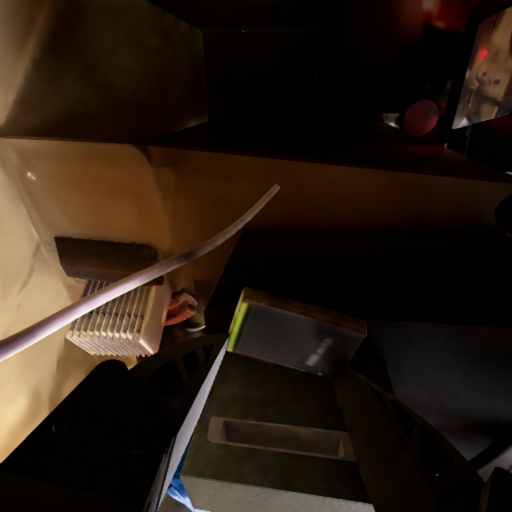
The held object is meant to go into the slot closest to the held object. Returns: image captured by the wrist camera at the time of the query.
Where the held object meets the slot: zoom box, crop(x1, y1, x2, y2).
crop(90, 222, 380, 512)
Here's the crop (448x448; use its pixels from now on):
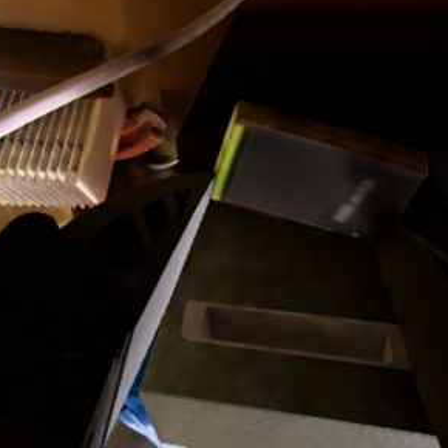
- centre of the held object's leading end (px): (295, 215)
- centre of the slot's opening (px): (293, 332)
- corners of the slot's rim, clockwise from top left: (205, 305), (389, 327), (393, 363), (197, 337)
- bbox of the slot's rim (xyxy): [197, 305, 393, 363]
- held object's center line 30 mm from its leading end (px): (320, 152)
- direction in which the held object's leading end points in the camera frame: [-0.19, 0.81, 0.56]
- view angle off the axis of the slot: 27°
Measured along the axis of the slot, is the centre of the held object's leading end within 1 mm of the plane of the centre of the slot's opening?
no
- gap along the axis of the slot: 34 mm
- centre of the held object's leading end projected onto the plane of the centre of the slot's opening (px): (297, 280)
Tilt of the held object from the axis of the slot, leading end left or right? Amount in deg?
left, 15°
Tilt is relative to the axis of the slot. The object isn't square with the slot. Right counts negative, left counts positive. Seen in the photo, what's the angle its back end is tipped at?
-15°
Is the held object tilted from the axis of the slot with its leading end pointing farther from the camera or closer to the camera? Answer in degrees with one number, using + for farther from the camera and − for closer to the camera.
4
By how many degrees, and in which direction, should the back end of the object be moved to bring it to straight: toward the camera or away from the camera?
4°, away from the camera
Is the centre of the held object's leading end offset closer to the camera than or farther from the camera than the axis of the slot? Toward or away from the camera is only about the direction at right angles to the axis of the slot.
farther
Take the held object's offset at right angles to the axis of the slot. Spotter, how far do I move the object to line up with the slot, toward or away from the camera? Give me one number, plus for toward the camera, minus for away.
+18 mm
